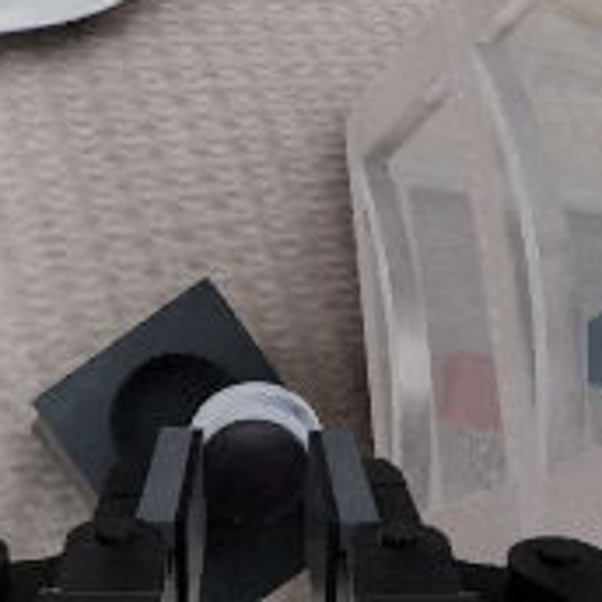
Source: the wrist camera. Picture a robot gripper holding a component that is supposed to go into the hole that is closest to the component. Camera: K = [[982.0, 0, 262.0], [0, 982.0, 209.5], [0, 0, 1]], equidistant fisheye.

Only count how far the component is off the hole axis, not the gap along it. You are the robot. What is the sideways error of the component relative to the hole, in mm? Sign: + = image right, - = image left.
+13.7 mm

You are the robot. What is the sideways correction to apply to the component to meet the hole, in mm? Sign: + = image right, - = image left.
-13.7 mm

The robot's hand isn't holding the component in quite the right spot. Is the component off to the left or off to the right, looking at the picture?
It's off to the right.

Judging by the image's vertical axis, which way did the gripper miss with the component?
Down

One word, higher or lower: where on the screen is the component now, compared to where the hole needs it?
lower

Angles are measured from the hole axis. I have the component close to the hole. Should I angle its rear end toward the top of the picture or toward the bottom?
Top
